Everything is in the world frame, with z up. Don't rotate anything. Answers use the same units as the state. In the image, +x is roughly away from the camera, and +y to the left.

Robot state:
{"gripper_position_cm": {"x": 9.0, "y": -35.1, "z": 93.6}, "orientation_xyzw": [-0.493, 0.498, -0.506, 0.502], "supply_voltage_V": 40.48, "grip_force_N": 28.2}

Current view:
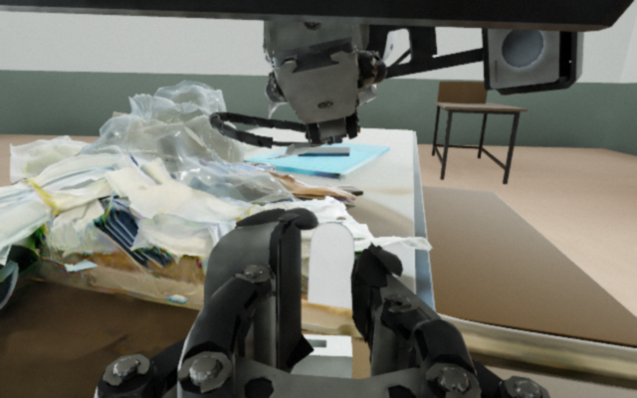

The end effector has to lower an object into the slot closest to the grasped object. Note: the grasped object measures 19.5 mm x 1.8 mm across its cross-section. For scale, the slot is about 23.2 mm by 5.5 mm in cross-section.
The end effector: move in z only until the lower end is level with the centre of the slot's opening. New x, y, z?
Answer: {"x": 9.0, "y": -35.1, "z": 90.9}
